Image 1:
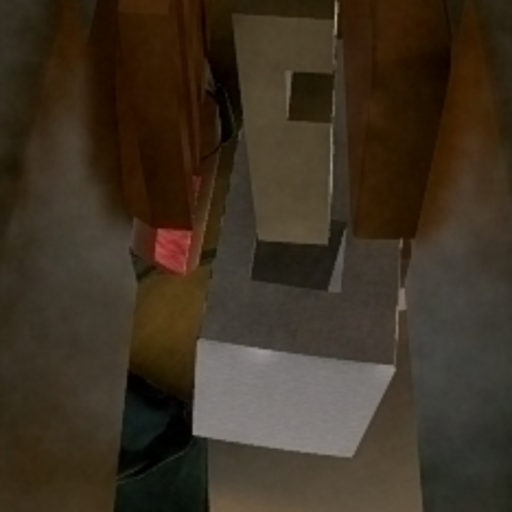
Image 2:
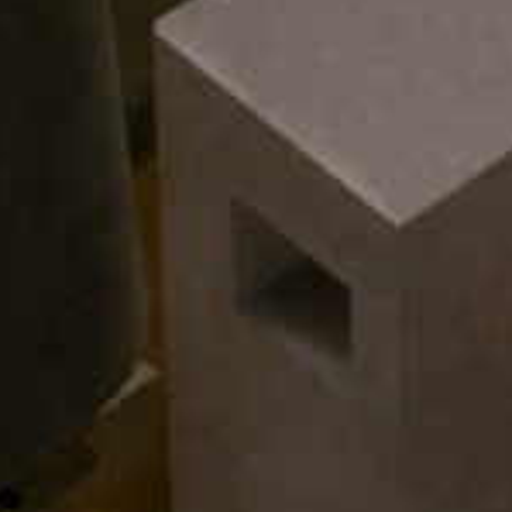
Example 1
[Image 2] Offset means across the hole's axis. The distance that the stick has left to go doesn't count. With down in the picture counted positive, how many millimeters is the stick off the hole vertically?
-2 mm

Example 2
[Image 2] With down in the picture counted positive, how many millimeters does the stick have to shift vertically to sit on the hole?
2 mm

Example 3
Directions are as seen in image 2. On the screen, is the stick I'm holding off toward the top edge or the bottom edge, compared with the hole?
top

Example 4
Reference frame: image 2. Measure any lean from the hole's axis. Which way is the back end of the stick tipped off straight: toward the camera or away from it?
The back end is tipped toward the camera.

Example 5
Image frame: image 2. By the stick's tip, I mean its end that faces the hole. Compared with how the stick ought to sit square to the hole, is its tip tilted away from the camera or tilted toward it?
Away from the camera

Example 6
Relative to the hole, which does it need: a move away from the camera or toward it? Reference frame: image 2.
away
